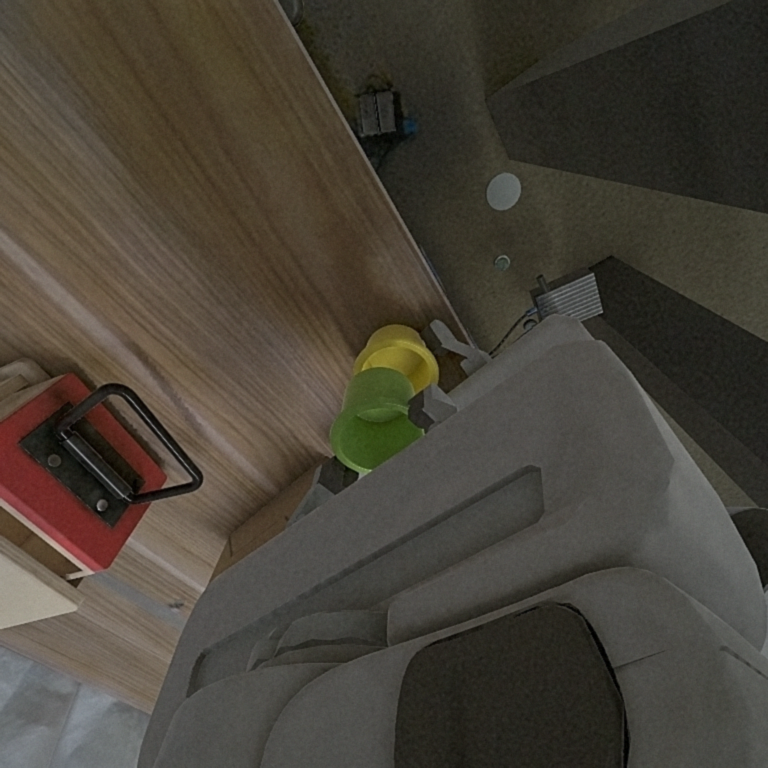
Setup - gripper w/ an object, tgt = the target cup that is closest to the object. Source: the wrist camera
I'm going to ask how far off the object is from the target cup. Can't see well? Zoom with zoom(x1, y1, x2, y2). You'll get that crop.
zoom(280, 270, 470, 460)
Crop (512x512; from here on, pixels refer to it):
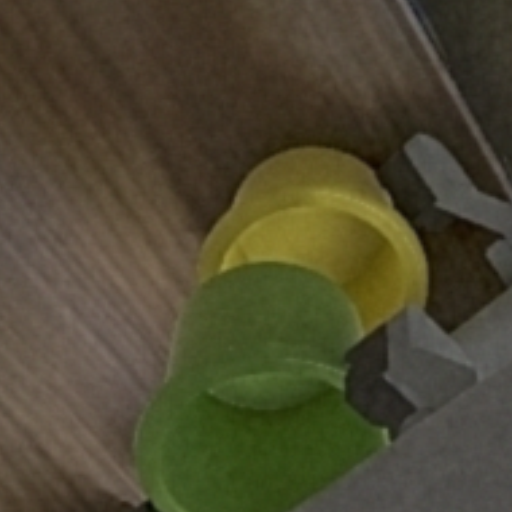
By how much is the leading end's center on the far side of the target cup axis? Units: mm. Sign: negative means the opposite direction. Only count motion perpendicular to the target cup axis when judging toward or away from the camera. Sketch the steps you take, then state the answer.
Leading end at (268, 338), target cup at (311, 291)
Gap along the axis ≈ 29.1 mm
Pushed straight in, it lands at (272, 269)
Its miss has a component of 20.1 px closer to the camera
Scale that way ≈ 3.66 px/mm
Offset = 20.1 / 3.66 = 5.5 mm
=> -5.5
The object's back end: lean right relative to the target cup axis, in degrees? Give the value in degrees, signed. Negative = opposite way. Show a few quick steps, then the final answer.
Leading end at (268, 338)
30 mm back along its center line: (271, 435)
If it were straight, that would be at (262, 427)
The difference has a component of 9.7 px right
At about 5.33 px/mm, that's 9.7 / 5.33 = 1.8 mm
Its back end leans asin(1.8 / 30) = 3° that way, so its leading end points left
=> 3
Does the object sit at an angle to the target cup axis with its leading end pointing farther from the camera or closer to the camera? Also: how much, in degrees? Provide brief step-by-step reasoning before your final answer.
Leading end at (268, 338)
30 mm back along its center line: (271, 435)
If it were straight, that would be at (262, 427)
The difference has a component of 7.7 px farther from the camera
At about 4.19 px/mm, that's 7.7 / 4.19 = 1.8 mm
Its back end leans asin(1.8 / 30) = 3° that way, so its leading end points closer to the camera
=> Closer, 3°
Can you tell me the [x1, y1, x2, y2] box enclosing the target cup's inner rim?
[218, 207, 406, 367]
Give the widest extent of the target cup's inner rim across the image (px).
188 px
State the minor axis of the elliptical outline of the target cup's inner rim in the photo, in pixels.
161 px
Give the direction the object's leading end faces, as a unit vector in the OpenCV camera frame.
[-0.03, -0.58, 0.81]
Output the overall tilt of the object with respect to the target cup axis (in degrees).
5°
